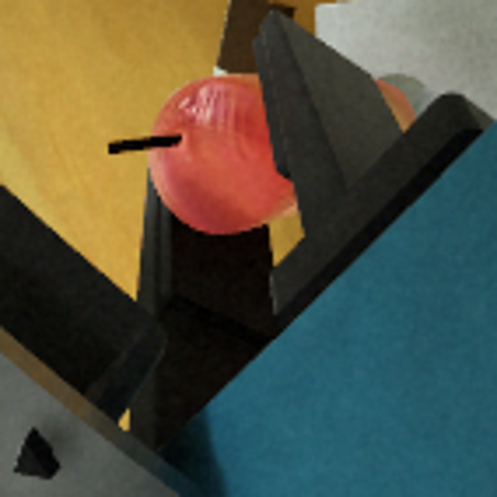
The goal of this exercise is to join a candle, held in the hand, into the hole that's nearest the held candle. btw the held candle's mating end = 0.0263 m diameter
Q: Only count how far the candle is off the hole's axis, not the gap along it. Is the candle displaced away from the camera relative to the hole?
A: Yes
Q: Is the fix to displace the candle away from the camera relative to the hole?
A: No
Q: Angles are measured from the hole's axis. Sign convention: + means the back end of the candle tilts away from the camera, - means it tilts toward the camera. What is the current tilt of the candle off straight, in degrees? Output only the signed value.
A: -15
